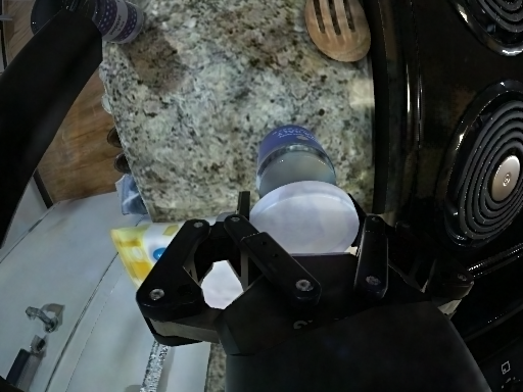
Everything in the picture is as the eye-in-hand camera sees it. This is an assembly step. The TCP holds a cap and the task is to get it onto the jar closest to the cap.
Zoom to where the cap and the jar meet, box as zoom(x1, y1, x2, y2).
zoom(230, 130, 390, 290)
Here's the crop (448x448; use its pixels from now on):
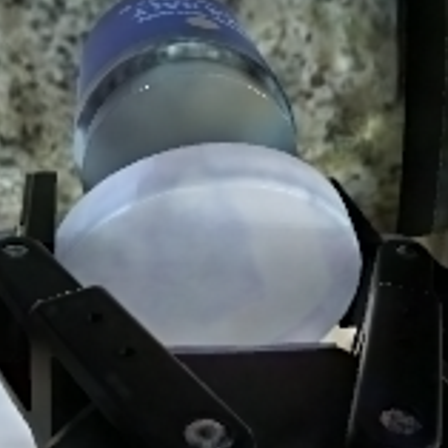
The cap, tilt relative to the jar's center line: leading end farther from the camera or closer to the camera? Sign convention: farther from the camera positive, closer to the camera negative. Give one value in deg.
-10
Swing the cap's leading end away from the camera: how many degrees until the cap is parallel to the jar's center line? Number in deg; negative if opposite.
10
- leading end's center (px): (201, 266)
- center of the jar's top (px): (192, 176)
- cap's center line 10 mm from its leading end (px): (208, 301)
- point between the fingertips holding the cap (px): (178, 201)
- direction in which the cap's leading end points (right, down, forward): [-0.02, -0.63, 0.77]
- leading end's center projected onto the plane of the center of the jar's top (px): (182, 178)
